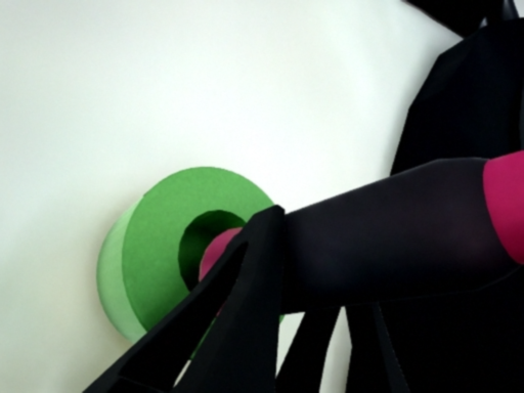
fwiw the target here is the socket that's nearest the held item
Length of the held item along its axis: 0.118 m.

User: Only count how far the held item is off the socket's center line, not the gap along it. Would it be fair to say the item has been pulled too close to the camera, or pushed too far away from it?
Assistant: pushed

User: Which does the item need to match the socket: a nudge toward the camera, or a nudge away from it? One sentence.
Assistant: It needs a nudge toward the camera.

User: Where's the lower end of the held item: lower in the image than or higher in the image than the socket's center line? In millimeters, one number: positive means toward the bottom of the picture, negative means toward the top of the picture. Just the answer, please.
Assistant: 10

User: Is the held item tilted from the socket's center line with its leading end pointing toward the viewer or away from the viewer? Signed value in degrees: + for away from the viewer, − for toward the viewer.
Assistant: 0

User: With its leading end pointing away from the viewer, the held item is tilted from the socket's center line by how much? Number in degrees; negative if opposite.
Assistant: 0
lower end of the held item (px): (239, 275)
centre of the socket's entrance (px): (223, 256)
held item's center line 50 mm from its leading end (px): (322, 261)
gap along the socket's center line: 4 mm
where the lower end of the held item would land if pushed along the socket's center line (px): (235, 276)
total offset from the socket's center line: 10 mm
